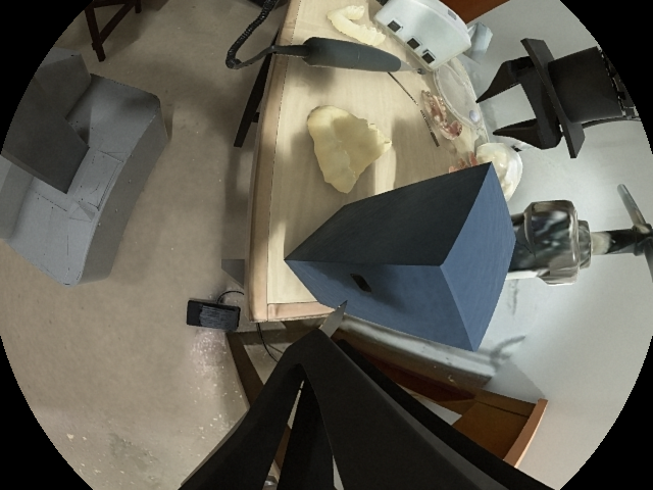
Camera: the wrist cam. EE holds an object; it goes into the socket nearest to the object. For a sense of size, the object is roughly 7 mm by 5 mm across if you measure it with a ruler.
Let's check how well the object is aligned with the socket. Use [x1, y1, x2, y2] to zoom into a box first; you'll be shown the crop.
[300, 260, 410, 370]
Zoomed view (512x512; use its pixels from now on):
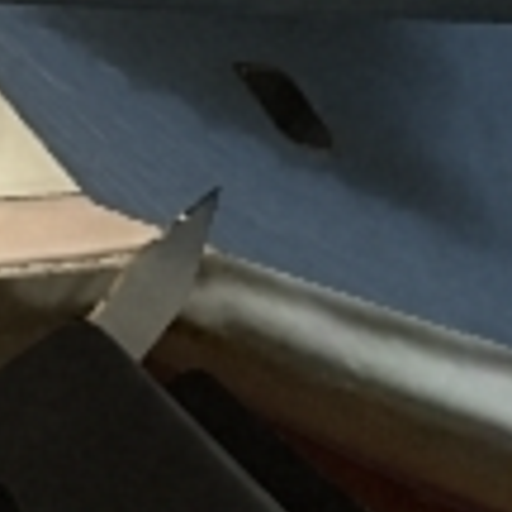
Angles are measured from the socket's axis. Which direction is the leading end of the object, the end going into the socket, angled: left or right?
left
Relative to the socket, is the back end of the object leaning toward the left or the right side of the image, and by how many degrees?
Toward the right side, 6 degrees
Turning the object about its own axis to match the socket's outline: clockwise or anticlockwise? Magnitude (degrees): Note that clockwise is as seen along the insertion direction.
Anticlockwise, 2°
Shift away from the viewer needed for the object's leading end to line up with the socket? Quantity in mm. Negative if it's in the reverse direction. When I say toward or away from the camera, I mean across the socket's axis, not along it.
-5.8
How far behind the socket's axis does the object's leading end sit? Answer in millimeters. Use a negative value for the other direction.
5.8
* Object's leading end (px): (218, 188)
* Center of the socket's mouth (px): (287, 109)
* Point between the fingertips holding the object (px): (77, 401)
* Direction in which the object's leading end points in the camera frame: [0.57, -0.68, 0.45]
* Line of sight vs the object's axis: 71°
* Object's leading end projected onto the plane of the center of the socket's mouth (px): (268, 131)
